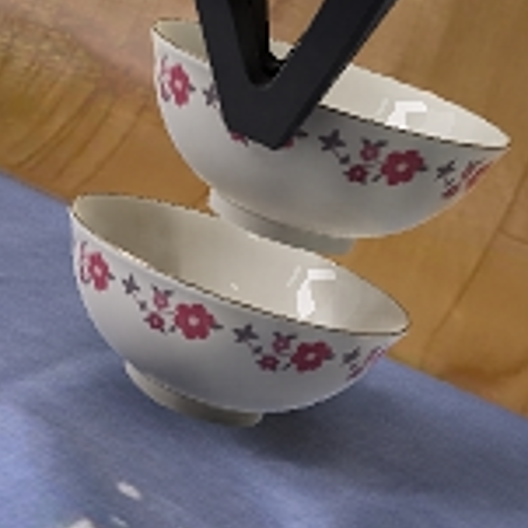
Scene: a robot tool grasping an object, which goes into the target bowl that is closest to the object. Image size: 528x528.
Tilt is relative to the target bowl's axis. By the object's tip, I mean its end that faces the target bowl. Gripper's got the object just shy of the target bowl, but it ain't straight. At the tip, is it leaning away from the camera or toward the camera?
Away
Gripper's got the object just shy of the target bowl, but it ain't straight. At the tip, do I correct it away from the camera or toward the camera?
Toward
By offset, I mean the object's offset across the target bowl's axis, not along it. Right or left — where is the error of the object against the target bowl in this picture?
Right
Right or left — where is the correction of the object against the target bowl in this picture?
Left
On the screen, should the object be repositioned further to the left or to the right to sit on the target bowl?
It should be repositioned further to the left.
